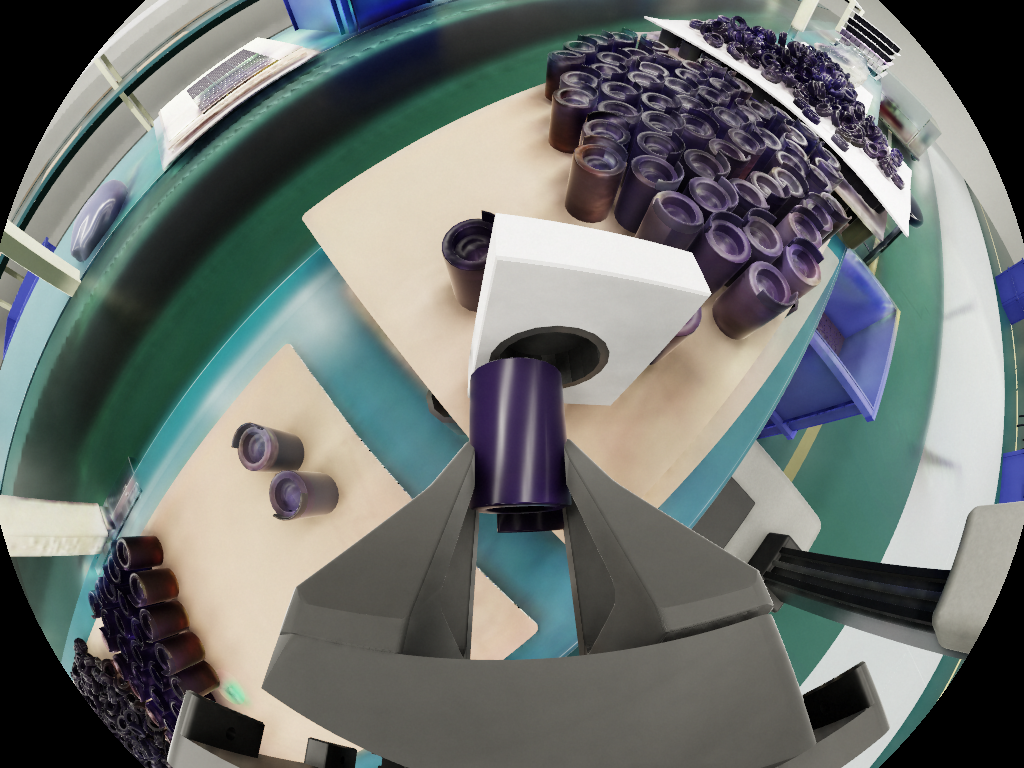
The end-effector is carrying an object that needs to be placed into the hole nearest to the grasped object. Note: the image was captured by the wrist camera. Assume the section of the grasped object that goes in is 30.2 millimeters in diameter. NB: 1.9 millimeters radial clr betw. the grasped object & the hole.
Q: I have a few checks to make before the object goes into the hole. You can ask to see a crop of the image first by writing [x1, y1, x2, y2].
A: [340, 260, 690, 610]
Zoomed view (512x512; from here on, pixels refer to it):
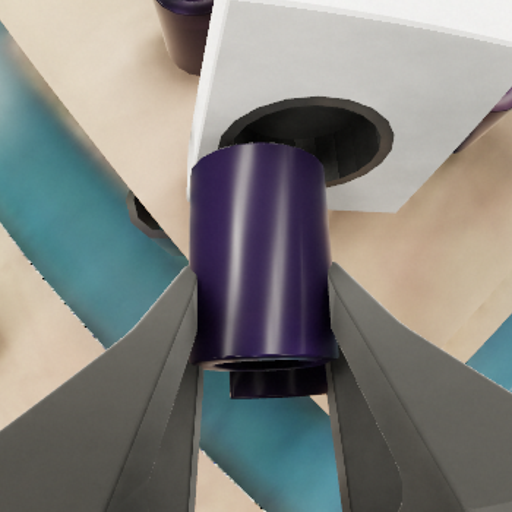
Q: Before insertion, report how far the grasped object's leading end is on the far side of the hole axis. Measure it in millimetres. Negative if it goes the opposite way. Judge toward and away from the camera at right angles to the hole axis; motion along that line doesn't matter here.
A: 2.3
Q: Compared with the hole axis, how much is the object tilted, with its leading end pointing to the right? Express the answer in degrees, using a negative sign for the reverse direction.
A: 0
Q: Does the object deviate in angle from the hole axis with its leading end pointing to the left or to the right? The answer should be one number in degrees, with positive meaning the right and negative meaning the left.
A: 0
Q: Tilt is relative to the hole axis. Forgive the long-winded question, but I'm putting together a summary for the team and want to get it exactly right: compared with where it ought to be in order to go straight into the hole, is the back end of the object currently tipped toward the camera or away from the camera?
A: Away
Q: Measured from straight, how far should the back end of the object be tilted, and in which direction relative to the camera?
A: 3°, toward the camera
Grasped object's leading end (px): (257, 173)
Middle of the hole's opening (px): (306, 150)
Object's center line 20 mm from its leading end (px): (260, 257)
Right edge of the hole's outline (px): (380, 145)
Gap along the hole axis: 3.8 mm
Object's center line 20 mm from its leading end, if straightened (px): (260, 255)
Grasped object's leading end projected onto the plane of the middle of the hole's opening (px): (256, 158)
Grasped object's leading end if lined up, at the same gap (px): (307, 164)
